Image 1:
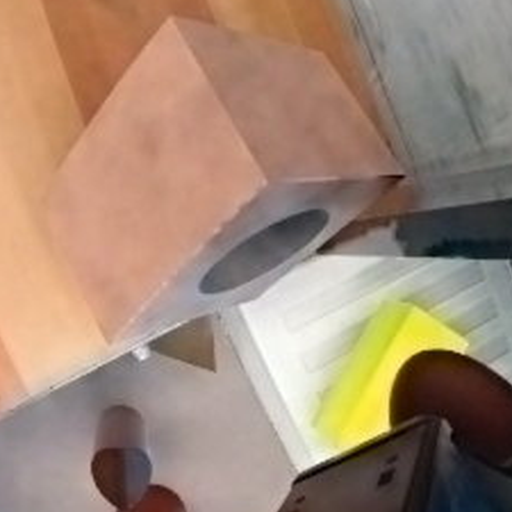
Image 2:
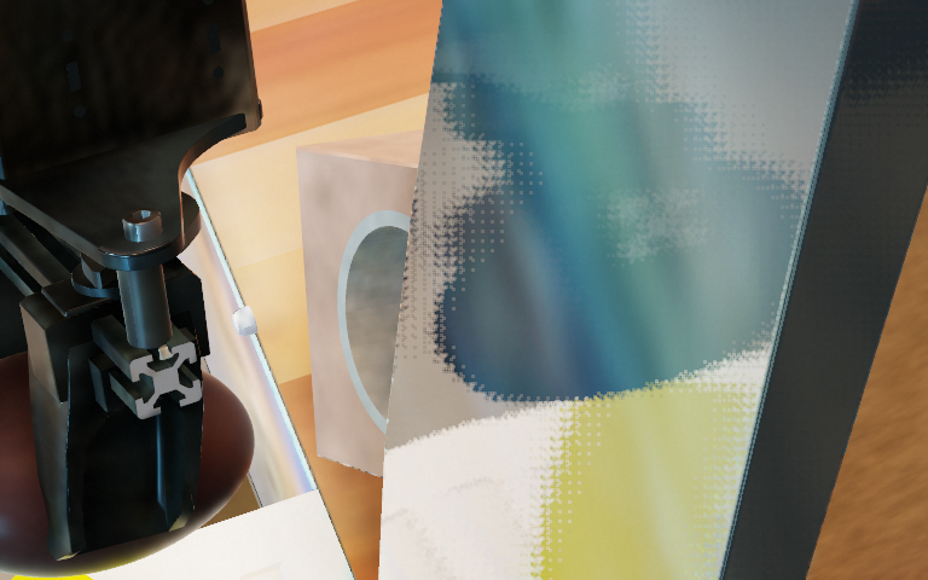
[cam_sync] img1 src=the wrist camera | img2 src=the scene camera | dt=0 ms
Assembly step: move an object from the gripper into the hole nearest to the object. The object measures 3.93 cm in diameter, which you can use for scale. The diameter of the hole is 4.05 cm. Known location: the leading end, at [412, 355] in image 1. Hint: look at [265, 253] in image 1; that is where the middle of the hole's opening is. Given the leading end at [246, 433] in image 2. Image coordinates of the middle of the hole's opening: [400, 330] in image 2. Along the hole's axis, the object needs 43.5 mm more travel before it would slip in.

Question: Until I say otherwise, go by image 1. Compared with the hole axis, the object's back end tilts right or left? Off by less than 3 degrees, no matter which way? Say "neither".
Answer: neither
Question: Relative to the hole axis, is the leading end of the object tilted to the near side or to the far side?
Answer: far side
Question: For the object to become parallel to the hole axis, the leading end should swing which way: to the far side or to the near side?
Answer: near side
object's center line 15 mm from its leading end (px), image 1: [443, 404]
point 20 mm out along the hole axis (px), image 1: [303, 316]
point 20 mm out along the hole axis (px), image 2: [310, 347]
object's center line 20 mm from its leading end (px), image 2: [146, 448]
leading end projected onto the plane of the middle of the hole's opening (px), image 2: [449, 392]
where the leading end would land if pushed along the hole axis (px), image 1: [324, 216]
